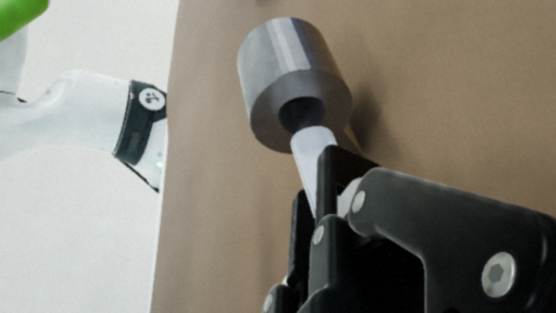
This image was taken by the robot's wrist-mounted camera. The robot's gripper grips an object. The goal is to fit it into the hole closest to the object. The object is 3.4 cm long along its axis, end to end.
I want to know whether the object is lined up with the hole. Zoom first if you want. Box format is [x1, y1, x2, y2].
[250, 60, 370, 180]
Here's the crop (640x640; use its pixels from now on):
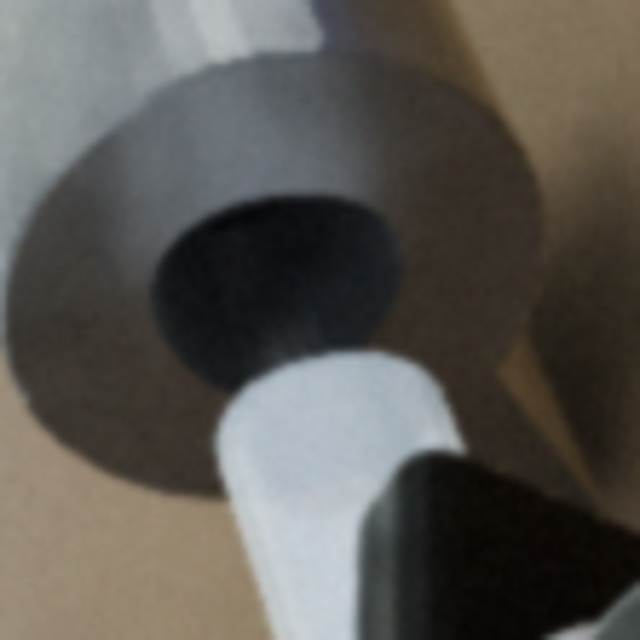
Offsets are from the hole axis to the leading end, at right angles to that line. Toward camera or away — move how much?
3.1 mm toward the camera.
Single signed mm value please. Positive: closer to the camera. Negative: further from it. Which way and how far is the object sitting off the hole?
-3.1
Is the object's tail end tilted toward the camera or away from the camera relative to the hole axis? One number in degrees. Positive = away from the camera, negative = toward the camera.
-1
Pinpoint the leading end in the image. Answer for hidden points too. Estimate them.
(330, 439)
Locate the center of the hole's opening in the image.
(277, 294)
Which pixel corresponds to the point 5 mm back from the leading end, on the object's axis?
(347, 487)
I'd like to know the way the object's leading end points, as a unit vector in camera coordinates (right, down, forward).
[-0.17, -0.65, 0.74]
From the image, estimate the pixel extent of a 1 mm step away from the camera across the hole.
10.9
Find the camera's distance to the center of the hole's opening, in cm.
18.5 cm
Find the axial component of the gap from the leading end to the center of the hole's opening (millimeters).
12.5
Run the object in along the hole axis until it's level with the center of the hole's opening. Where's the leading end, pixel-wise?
(290, 325)
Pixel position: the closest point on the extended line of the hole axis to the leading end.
(317, 408)
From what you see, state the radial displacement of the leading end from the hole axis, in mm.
3.1
